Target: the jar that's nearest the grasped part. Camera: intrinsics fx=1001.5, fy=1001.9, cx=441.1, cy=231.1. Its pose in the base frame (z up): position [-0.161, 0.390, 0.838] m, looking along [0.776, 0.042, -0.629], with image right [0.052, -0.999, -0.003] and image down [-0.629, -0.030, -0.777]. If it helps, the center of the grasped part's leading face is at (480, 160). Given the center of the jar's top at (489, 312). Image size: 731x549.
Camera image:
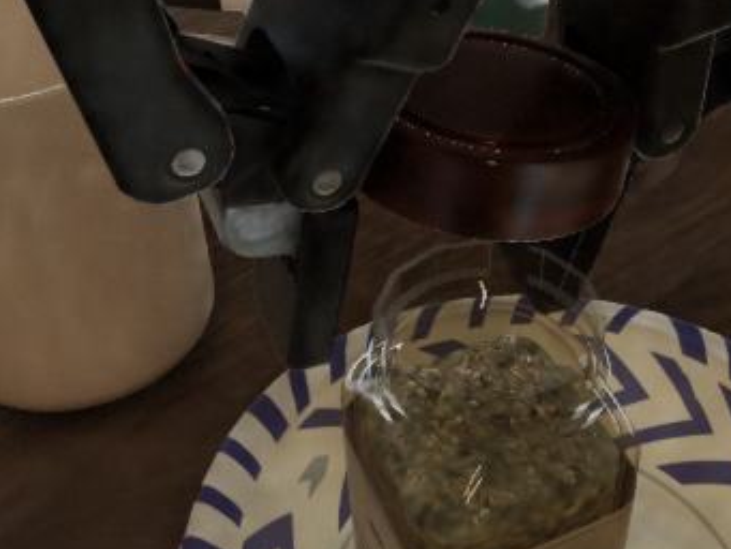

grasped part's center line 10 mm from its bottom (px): (490, 100)
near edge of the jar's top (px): (487, 401)
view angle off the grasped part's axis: 60°
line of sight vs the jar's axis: 46°
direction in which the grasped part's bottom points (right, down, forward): [-0.12, 0.82, 0.56]
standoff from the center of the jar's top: 24.3 mm
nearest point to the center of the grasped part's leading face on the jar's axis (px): (494, 190)
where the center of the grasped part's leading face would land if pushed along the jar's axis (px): (477, 281)

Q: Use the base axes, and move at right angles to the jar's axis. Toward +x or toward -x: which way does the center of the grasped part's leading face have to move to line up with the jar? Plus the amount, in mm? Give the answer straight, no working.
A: -x, 7.3 mm

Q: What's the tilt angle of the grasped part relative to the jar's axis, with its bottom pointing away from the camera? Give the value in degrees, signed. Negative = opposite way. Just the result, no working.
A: -5

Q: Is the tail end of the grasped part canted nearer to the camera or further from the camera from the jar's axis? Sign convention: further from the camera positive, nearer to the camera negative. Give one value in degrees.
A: 5

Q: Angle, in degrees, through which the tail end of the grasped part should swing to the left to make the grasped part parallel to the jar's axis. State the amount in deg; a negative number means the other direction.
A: 7

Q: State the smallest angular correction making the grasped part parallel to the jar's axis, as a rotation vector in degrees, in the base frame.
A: [-7, -5, 0]

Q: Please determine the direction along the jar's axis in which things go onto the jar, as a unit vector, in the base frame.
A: [0.00, 0.00, -1.00]

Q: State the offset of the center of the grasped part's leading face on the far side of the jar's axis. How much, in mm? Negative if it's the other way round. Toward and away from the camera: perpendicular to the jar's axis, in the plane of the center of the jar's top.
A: 7.3

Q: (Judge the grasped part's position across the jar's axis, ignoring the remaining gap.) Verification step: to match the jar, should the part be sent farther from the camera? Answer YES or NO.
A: NO
